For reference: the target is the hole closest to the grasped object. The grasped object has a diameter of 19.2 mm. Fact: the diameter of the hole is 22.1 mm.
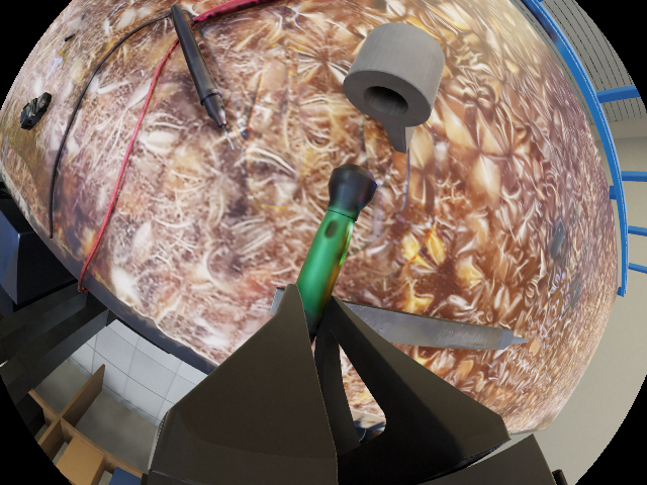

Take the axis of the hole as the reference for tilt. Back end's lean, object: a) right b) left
a

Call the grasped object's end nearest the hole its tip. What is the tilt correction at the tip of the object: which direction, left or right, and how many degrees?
Right, 2°

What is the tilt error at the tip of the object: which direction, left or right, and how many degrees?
Left, 2°

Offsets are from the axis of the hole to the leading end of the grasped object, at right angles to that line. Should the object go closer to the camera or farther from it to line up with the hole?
Farther

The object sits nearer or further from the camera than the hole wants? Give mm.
Nearer, 5.0 mm.

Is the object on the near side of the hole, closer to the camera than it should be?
Yes
